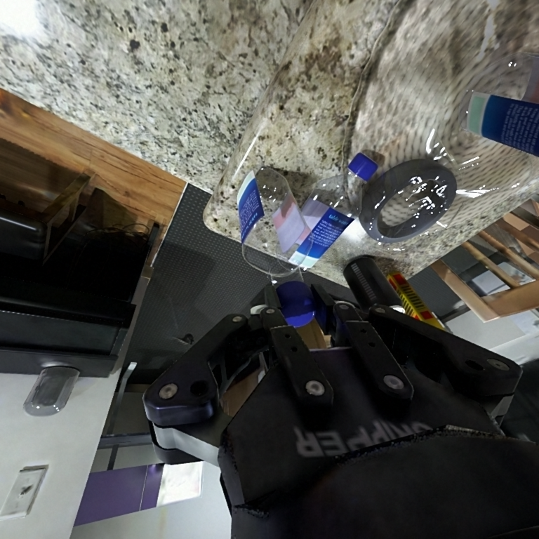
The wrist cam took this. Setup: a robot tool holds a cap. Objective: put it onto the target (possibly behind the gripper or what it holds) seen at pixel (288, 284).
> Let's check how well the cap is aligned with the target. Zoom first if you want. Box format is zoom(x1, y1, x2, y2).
zoom(220, 240, 320, 340)
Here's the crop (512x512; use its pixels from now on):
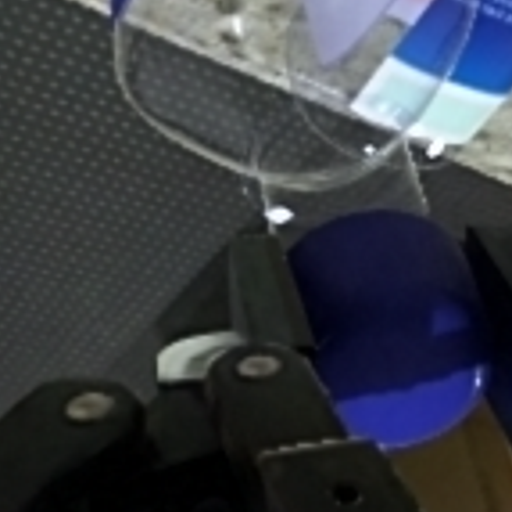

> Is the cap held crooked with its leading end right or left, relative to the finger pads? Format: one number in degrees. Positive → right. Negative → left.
-1

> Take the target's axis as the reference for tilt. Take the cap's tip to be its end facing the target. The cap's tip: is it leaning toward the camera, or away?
away

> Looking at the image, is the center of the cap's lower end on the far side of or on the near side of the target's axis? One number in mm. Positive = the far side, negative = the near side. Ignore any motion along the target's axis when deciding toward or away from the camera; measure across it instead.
0.2

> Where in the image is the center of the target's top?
(350, 227)

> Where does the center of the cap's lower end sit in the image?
(367, 290)

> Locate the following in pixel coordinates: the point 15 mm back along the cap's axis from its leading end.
(387, 360)

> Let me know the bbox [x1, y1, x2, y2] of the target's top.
[273, 173, 427, 277]

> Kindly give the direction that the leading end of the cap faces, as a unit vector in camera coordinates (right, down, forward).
[-0.10, -0.55, 0.83]

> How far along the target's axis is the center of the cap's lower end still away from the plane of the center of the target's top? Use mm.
12.3 mm

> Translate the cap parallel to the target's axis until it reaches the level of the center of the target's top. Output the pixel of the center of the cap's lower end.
(350, 228)
